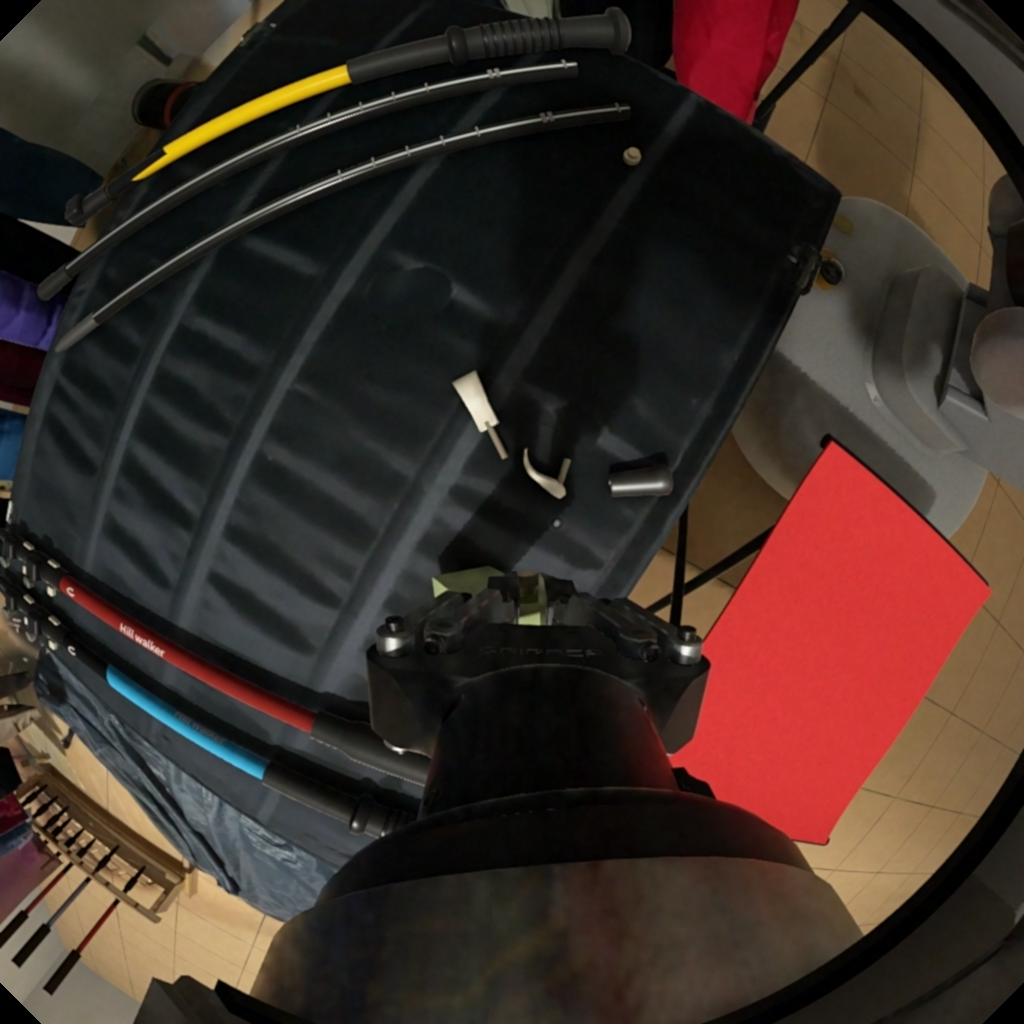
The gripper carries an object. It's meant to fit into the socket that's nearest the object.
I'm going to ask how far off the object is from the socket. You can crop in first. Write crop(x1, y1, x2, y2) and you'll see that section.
crop(470, 540, 570, 640)
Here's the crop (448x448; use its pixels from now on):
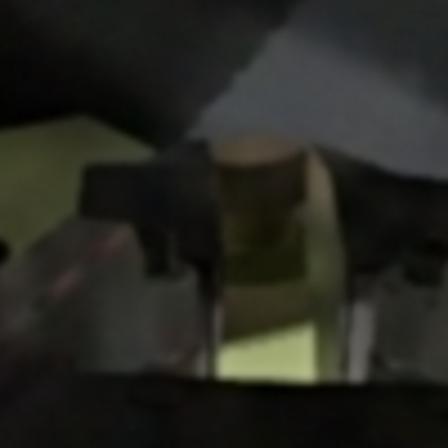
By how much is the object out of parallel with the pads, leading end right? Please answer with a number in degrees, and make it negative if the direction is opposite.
7
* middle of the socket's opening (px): [261, 266]
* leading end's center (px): [259, 237]
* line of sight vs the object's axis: 72°
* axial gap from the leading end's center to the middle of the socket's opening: 2 mm
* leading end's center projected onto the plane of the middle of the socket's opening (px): [261, 256]
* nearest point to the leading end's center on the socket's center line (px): [259, 247]
